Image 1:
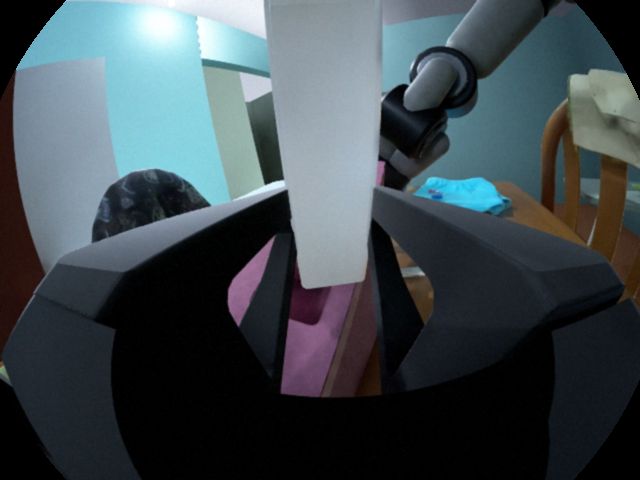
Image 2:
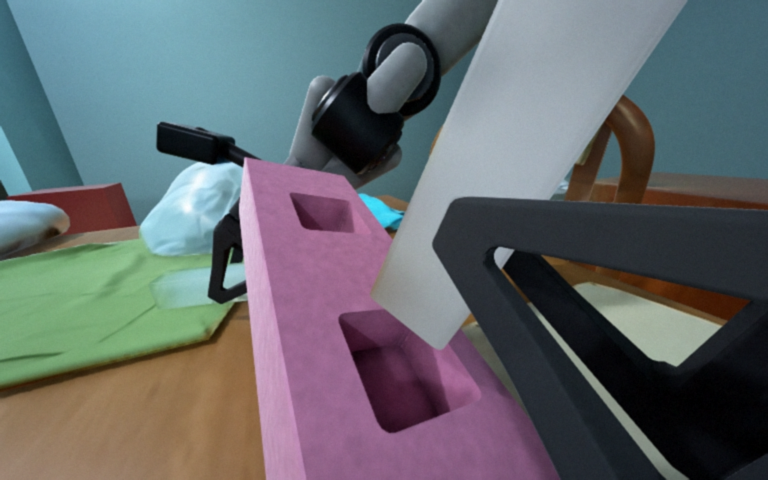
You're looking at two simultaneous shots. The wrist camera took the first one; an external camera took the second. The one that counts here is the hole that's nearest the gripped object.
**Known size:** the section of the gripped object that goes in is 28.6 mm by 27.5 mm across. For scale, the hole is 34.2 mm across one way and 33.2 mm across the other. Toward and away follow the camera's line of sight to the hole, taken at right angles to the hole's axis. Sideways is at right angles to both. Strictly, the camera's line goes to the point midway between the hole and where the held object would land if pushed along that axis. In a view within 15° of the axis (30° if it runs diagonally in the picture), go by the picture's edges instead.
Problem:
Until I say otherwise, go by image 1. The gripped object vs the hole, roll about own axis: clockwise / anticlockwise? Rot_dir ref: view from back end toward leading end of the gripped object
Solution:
anticlockwise

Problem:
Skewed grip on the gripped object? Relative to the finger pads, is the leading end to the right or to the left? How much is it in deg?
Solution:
1° right

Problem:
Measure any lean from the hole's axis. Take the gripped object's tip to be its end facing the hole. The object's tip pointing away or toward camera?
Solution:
toward

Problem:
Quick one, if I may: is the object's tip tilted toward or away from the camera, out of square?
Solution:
Toward

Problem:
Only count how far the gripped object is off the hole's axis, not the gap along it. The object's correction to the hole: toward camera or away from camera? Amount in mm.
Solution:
Toward camera, 6.7 mm.

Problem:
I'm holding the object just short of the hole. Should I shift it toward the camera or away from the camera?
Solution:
I should shift it toward the camera.

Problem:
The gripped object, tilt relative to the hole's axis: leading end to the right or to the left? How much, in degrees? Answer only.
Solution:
1° left

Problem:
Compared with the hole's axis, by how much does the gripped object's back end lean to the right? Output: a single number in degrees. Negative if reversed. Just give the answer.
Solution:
1

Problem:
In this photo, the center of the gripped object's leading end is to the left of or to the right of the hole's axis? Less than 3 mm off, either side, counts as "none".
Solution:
right

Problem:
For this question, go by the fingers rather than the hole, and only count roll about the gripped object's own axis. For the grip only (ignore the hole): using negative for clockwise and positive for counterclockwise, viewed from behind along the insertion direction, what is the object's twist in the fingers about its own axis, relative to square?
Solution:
11°

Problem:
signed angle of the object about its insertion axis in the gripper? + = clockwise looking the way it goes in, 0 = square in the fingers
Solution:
-11°
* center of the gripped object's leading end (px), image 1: (329, 262)
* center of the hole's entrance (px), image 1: (294, 284)
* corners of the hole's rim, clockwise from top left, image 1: (277, 251), (339, 263), (317, 326), (246, 305)
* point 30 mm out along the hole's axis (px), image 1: (281, 236)
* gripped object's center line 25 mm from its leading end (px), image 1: (327, 219)
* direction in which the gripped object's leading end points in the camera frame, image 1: [0.05, 0.74, 0.67]
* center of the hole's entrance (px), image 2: (407, 354)
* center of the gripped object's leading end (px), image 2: (421, 305)
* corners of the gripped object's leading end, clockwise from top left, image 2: (366, 295), (407, 270), (470, 313), (441, 356)
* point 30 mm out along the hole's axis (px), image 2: (458, 275)
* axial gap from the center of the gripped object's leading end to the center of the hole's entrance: 3.5 mm
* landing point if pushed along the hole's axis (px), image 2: (417, 312)
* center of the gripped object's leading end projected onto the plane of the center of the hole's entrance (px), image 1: (329, 267)
